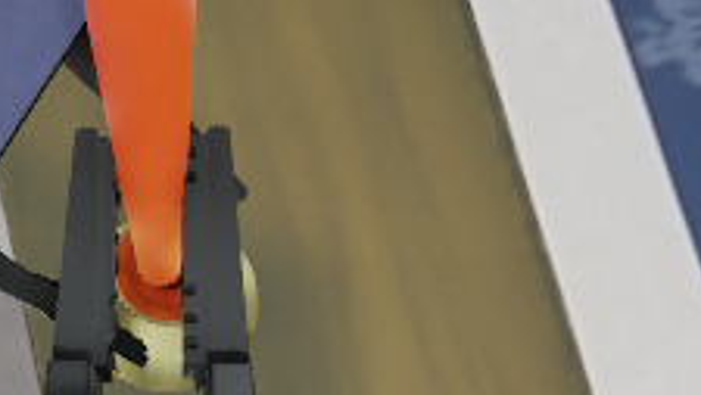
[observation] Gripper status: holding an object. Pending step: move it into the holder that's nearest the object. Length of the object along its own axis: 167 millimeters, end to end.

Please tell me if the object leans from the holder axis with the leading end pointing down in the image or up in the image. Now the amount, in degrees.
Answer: up, 1°
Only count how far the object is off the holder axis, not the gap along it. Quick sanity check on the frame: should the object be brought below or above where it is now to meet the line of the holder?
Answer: Above
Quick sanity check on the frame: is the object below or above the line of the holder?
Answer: Below
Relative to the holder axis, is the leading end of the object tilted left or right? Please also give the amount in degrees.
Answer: right, 1°
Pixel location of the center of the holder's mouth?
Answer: (170, 264)
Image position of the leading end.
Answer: (159, 265)
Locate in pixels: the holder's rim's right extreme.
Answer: (225, 264)
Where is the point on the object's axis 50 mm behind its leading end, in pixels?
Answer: (156, 224)
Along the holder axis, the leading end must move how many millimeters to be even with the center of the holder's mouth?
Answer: Unclear from nearly end-on: roughly 5 to 28 mm. A side view would settle it.
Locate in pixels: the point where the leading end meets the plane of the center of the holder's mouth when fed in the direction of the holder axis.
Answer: (159, 271)
